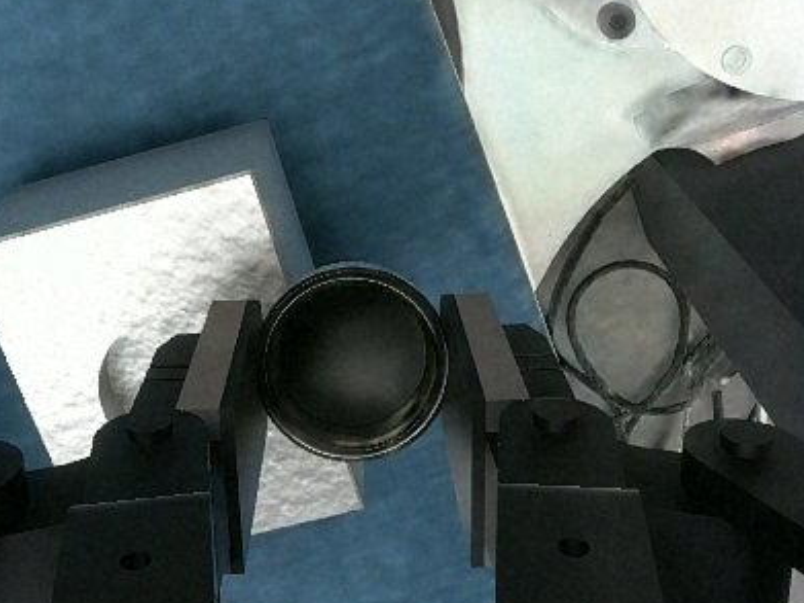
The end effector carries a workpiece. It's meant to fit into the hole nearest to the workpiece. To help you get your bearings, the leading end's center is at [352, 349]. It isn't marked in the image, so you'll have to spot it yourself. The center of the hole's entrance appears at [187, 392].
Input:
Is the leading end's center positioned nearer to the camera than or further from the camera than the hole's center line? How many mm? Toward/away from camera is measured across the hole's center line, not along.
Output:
Nearer, 15.4 mm
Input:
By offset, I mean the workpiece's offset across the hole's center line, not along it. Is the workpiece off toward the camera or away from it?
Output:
toward
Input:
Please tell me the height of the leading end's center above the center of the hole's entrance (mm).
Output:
6.8 mm
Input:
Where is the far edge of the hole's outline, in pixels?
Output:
[177, 467]
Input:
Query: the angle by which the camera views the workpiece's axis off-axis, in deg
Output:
11 deg
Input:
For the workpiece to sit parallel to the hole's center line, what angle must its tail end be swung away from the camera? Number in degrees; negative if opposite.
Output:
16
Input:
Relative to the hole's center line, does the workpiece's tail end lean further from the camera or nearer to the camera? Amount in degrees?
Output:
Nearer, 16 deg
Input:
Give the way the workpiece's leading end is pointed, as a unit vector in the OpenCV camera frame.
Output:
[0.00, -0.09, 1.00]
